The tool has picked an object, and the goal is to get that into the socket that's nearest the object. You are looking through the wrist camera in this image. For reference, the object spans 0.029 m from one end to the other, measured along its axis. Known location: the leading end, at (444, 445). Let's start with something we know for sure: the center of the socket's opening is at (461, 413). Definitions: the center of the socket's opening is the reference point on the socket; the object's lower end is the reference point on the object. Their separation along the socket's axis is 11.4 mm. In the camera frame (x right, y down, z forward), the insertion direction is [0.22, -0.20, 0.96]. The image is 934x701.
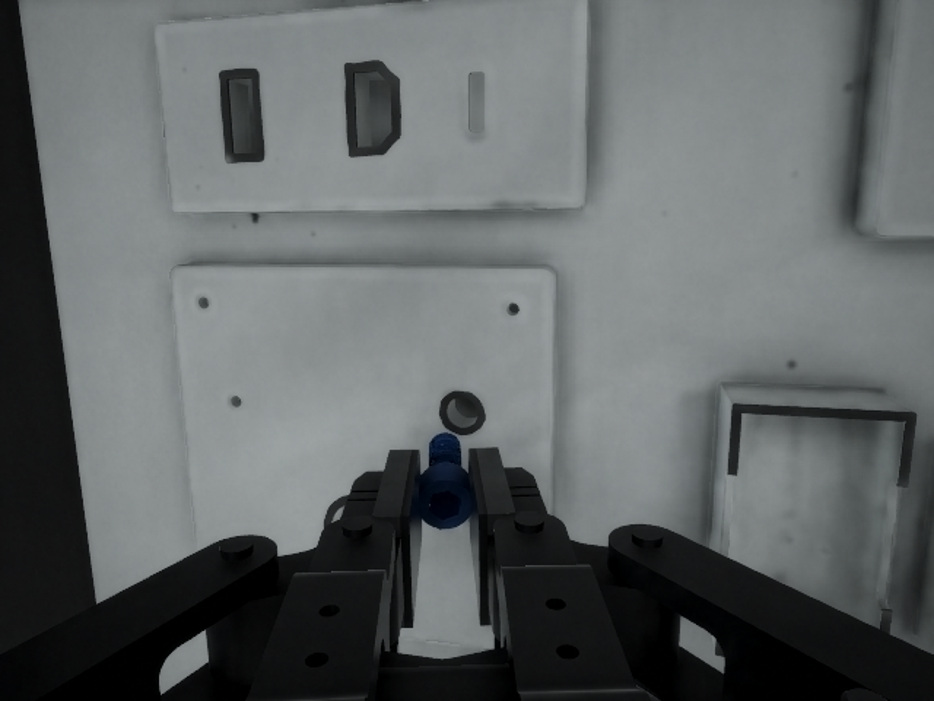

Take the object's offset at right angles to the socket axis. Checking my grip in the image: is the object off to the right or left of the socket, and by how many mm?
Left, 1.9 mm

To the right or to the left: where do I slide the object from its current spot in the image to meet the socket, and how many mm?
To the right, 1.9 mm

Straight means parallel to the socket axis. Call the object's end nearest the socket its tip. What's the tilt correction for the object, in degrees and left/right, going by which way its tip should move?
14° right

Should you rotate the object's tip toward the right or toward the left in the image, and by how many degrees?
Toward the right, 14°

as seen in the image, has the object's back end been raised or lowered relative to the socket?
it's been lowered.

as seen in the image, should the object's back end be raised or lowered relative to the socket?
it should be raised.

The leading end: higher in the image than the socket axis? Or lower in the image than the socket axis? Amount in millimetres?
Lower, 5.6 mm

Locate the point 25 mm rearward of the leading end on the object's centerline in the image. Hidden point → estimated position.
(444, 497)

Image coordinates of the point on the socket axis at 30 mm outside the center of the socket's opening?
(432, 450)

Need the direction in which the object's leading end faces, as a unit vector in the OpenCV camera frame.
[-0.03, -0.33, 0.94]

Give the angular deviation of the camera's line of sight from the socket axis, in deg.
21°

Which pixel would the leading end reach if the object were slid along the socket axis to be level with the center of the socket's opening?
(455, 432)

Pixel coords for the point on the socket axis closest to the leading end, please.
(451, 425)
